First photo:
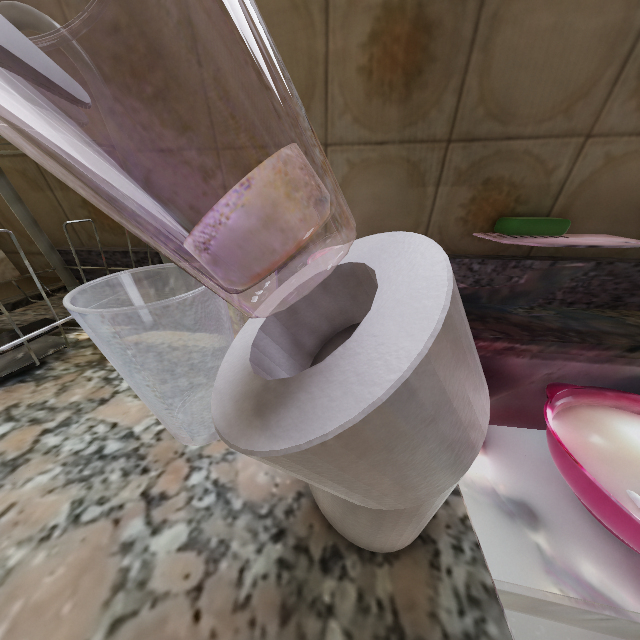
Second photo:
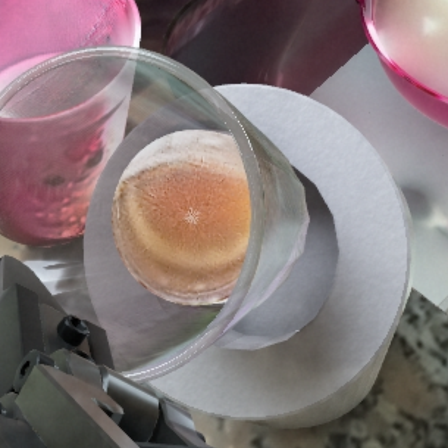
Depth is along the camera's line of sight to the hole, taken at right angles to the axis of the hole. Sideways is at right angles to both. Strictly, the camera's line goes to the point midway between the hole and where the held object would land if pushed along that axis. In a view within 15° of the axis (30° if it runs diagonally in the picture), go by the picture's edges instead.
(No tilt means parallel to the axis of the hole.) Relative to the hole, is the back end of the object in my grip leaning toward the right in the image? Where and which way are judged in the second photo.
No
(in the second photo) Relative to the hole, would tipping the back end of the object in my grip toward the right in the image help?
Yes
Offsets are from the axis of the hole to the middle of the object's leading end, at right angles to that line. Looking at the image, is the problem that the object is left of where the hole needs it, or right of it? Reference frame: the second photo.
It's left of it.
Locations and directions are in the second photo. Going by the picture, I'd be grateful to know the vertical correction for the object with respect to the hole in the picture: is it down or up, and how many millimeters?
Down, 8.6 mm
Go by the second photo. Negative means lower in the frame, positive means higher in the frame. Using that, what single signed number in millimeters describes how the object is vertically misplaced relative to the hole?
+8.6 mm
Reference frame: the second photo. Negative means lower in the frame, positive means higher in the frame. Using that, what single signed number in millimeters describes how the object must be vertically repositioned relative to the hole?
-8.6 mm
